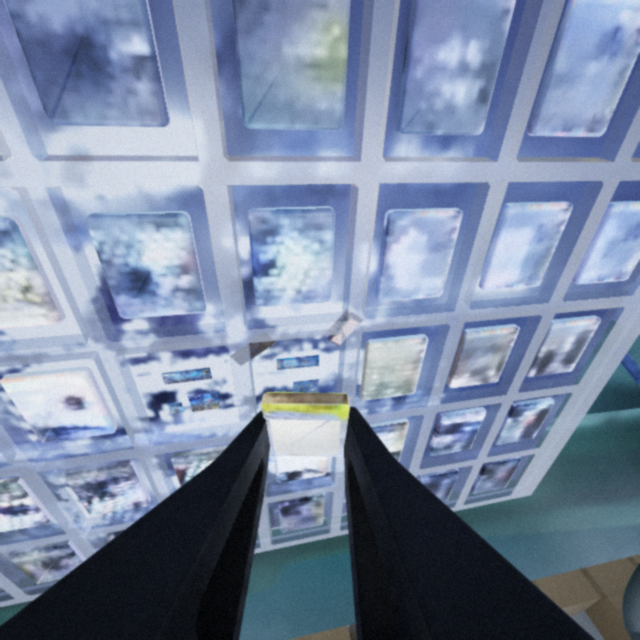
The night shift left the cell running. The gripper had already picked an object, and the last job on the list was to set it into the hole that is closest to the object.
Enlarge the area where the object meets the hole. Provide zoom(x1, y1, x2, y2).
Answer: zoom(130, 260, 420, 550)
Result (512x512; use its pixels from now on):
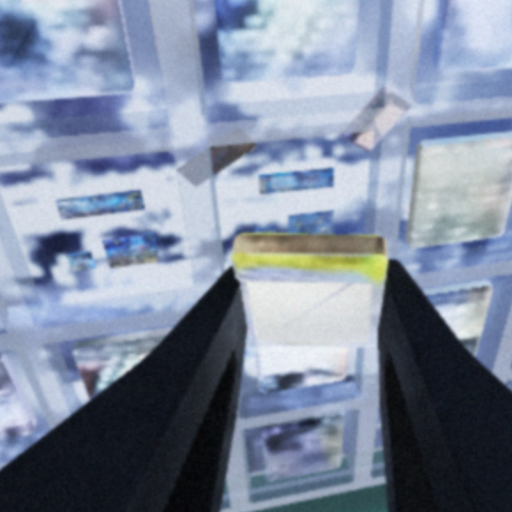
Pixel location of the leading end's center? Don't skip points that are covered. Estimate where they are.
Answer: (313, 281)
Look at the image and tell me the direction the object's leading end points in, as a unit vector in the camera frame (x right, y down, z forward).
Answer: [0.02, -0.67, 0.74]
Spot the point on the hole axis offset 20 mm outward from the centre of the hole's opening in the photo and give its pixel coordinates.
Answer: (312, 292)
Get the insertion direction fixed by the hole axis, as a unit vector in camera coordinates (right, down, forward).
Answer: [-0.20, -0.53, 0.83]
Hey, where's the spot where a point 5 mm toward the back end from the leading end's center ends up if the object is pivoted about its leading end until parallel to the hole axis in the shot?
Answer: (318, 303)
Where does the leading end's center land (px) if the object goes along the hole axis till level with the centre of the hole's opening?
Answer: (297, 205)
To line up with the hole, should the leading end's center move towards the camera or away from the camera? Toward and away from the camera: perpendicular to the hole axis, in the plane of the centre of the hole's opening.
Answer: away
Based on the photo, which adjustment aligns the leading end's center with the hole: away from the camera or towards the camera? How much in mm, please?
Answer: away, 4.9 mm
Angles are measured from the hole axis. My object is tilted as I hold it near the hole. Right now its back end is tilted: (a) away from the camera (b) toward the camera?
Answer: a
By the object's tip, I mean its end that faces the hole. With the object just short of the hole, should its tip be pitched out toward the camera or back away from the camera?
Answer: Back away from the camera
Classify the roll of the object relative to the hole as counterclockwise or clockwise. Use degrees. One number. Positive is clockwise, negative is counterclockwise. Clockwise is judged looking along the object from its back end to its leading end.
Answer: -3
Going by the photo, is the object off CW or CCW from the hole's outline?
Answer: It's off 3° CCW.
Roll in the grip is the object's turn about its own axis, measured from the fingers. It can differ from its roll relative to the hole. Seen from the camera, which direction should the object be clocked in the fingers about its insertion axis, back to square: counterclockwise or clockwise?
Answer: clockwise
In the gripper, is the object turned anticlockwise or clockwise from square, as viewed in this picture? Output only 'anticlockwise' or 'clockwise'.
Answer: anticlockwise
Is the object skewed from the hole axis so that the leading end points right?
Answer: yes
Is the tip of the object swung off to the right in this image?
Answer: Yes.
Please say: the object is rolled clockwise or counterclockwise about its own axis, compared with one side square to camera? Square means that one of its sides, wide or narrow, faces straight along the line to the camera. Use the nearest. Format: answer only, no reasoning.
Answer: counterclockwise
